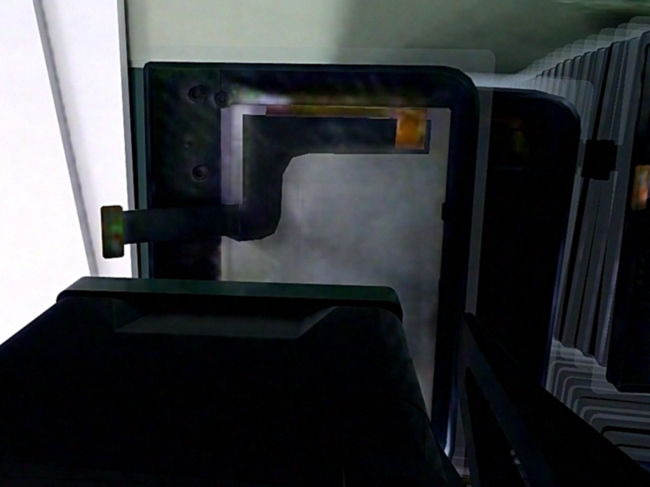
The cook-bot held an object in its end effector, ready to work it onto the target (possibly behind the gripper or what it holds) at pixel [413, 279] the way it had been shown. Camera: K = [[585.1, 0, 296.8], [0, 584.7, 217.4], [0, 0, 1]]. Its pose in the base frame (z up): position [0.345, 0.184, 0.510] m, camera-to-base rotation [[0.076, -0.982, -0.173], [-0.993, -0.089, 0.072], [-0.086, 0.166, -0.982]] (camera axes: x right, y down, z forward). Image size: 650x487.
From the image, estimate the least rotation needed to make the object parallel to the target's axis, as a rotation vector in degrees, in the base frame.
[-1, 1, 0]
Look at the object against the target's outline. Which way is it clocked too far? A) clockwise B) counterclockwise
B
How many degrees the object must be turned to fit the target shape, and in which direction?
2° clockwise
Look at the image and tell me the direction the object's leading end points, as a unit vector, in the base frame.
[0.01, 0.02, -1.00]
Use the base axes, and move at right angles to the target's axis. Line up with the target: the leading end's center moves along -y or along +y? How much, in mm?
-y, 33.6 mm
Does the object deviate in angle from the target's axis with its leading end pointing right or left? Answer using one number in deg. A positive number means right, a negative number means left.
-1
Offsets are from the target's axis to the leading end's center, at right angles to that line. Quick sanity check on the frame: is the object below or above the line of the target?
Above
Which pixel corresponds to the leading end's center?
(306, 273)
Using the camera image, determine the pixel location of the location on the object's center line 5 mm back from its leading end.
(305, 278)
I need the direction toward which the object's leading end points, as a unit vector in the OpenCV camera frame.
[0.07, -0.18, 0.98]
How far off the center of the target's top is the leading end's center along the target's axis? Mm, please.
15.1 mm
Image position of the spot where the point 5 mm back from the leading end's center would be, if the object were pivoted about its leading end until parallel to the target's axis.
(305, 278)
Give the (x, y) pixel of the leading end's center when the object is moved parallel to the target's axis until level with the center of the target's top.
(309, 261)
